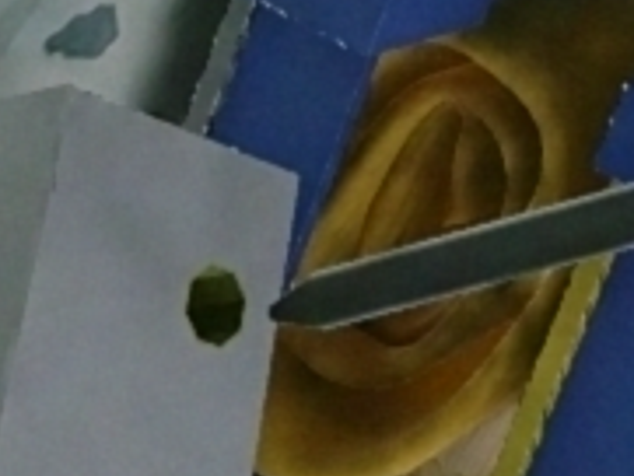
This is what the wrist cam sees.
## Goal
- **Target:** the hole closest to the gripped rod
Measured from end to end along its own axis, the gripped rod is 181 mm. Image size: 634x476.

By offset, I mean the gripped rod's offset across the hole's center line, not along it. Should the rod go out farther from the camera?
Yes
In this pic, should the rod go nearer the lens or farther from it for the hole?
Farther
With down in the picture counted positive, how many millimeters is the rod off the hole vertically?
1.9 mm
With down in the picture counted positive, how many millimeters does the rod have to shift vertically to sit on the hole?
-1.9 mm
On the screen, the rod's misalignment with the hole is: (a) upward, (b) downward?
(b) downward
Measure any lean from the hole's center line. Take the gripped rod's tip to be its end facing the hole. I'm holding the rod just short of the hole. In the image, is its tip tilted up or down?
Down
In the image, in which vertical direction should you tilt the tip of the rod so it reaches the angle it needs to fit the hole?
Up
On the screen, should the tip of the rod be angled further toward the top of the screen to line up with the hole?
Yes
